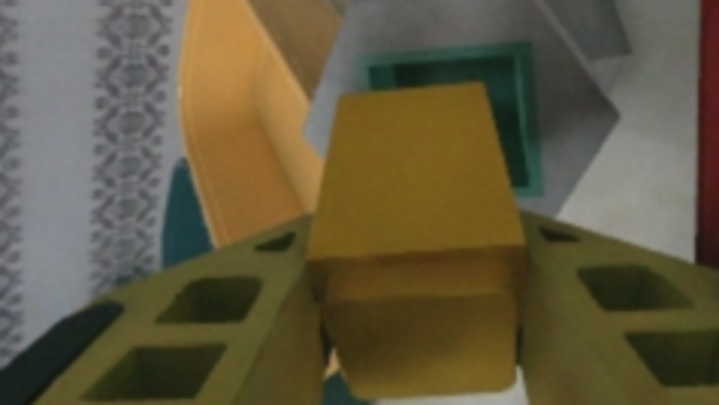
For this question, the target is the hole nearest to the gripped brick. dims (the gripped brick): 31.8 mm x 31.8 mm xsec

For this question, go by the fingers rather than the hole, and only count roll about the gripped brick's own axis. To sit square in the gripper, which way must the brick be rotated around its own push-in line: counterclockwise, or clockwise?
It must be rotated clockwise, by 5.1 degrees.

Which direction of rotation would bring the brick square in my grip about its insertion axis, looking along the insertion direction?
Clockwise

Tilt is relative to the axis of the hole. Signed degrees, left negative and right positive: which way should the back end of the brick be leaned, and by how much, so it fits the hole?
-9.4°

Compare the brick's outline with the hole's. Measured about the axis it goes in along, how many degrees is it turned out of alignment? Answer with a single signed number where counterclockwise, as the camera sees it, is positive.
-2.8 degrees

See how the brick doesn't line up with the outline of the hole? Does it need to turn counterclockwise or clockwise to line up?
counterclockwise

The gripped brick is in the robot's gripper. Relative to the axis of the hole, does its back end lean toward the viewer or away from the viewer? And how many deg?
Away, 8.2°

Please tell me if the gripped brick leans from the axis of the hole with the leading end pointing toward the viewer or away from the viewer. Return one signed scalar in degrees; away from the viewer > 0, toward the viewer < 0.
-8.2

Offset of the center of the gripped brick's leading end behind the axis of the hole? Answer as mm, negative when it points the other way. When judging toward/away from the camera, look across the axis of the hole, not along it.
1.1

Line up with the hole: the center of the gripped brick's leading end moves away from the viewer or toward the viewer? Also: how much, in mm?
Toward, 1.1 mm
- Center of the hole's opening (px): (450, 127)
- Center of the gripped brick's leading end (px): (417, 143)
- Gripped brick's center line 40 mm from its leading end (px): (424, 329)
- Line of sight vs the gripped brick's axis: 43.2°
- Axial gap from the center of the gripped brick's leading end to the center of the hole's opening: 7.3 mm
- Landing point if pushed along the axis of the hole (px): (420, 126)
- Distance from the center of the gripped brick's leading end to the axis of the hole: 7.2 mm
